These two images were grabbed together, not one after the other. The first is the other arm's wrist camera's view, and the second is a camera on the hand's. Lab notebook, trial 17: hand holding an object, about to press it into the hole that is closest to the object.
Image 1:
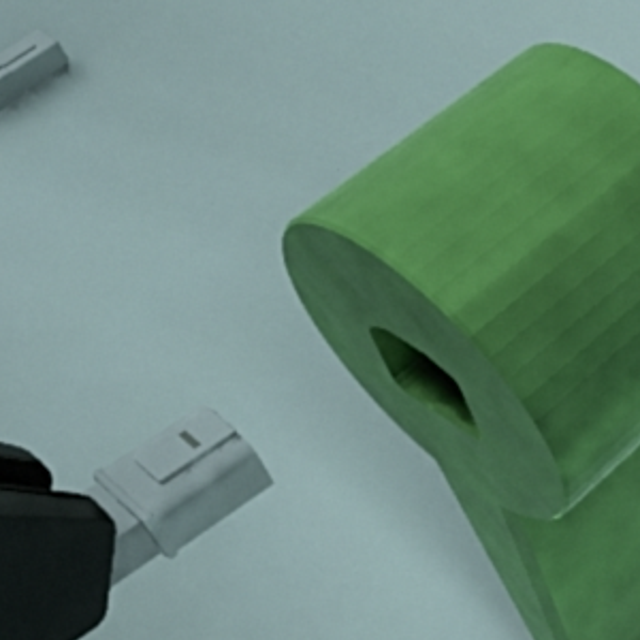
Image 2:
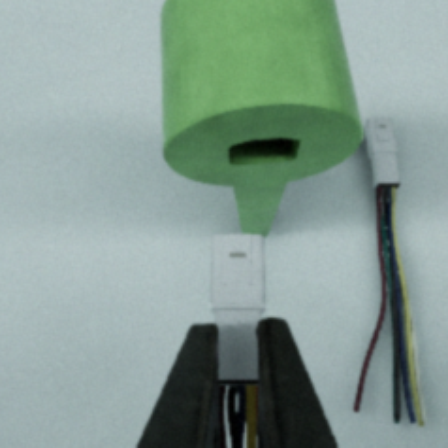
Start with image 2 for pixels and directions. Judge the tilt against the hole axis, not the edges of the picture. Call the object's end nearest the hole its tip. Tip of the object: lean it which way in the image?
Left
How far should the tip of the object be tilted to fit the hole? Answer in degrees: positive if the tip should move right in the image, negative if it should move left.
-7°
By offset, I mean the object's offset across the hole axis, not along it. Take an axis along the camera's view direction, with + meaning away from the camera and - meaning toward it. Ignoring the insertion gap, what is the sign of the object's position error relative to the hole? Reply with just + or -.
-
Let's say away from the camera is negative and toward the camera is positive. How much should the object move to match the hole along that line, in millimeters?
-3 mm
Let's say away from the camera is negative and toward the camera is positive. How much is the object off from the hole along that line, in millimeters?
+3 mm
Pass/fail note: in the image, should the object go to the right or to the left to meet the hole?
To the right
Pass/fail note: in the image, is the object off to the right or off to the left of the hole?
Off to the left
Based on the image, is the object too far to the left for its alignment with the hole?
Yes
